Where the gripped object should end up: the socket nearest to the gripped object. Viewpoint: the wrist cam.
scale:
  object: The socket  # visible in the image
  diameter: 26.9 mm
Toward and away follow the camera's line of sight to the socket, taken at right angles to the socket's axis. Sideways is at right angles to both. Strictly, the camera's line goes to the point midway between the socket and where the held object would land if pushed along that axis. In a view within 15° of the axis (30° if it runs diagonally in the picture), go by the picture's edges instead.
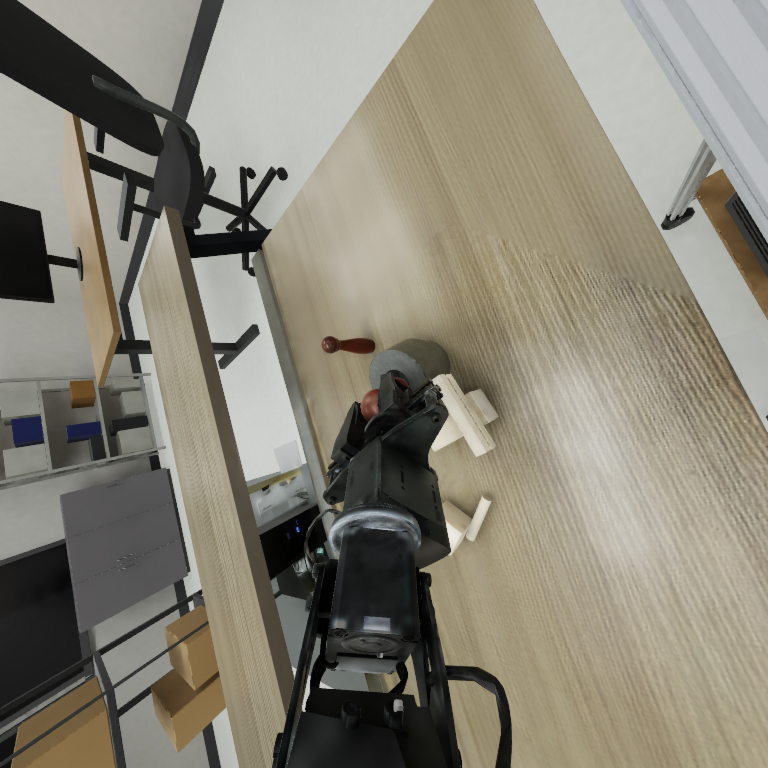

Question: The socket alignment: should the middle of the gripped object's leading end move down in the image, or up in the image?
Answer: up

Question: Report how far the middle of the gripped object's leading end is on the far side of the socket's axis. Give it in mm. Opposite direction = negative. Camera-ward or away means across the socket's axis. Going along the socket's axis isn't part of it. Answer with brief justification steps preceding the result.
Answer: Leading end at (397, 389), socket at (396, 383)
Gap along the axis ≈ 6.9 mm
Pushed straight in, it lands at (401, 386)
Its miss has a component of 2.0 px toward the camera
Scale that way ≈ 0.84 px/mm
Offset = 2.0 / 0.84 = 2.4 mm
Answer: -2.4

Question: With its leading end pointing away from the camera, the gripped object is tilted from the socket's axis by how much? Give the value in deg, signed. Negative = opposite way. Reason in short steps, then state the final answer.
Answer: Leading end at (397, 389)
50 mm back along its center line: (377, 408)
If it were straight, that would be at (363, 416)
The difference has a component of 13.9 px toward the camera
At about 0.9 px/mm, that's 13.9 / 0.9 = 15.4 mm
Its tail end leans asin(15.4 / 50) = 18° that way, so its leading end points away from the camera
Answer: 18

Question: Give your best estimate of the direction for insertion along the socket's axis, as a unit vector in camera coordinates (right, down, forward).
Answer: [0.55, -0.39, 0.74]

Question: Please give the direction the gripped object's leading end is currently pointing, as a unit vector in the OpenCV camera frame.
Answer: [0.33, -0.25, 0.91]
